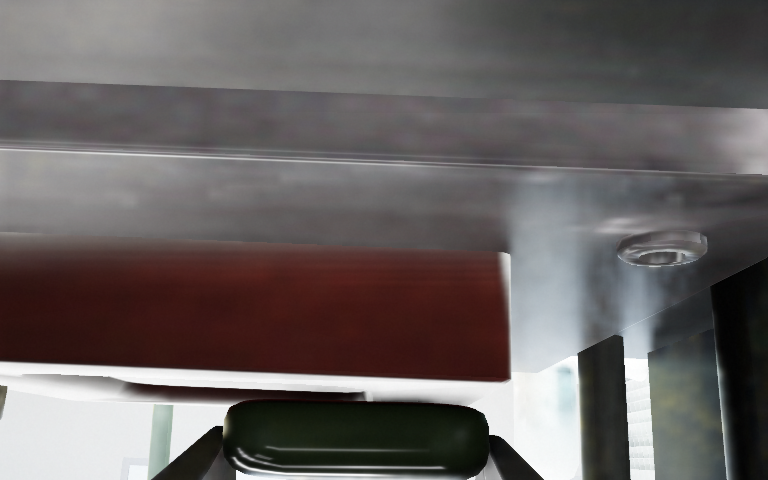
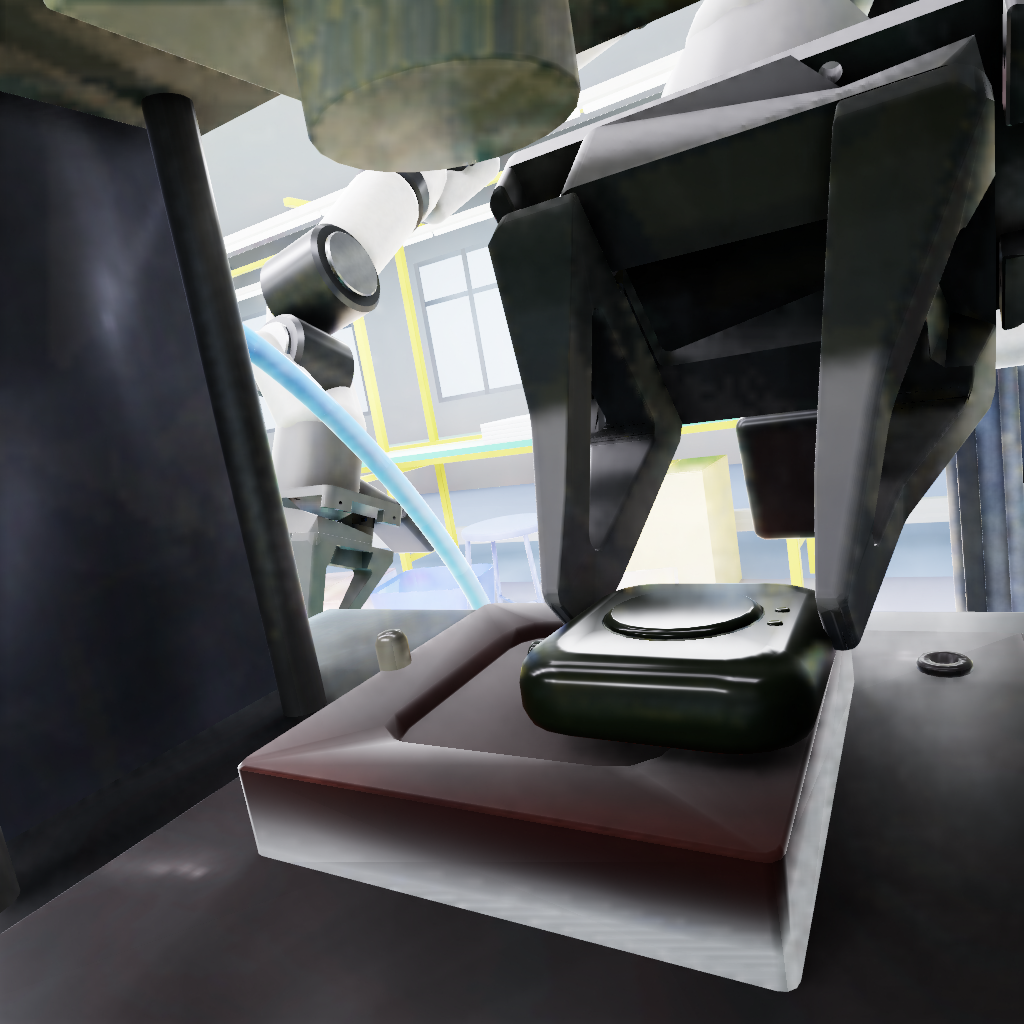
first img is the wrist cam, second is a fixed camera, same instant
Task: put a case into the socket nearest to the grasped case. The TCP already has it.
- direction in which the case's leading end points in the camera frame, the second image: [0.13, 0.98, 0.13]
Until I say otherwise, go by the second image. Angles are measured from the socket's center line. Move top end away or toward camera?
toward
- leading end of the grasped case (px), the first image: (359, 415)
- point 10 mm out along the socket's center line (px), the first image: (217, 459)
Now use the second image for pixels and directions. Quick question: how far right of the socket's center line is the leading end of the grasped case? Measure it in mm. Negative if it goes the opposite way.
18.2
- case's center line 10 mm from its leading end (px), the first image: (357, 478)
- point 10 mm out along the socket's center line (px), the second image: (560, 619)
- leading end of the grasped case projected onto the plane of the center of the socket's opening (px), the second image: (690, 694)
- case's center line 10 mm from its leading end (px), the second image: (681, 616)
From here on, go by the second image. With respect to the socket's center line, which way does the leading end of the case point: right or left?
left
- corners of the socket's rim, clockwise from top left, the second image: (362, 736), (520, 620), (745, 623), (659, 773)
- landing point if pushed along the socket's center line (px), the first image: (360, 402)
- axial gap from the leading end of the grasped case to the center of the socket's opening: 2.1 mm
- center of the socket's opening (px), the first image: (224, 394)
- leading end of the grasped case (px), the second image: (688, 681)
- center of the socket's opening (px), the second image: (569, 675)
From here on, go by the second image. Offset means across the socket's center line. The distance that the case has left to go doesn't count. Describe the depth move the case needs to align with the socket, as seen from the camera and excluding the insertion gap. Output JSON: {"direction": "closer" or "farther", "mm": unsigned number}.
{"direction": "farther", "mm": 12.7}
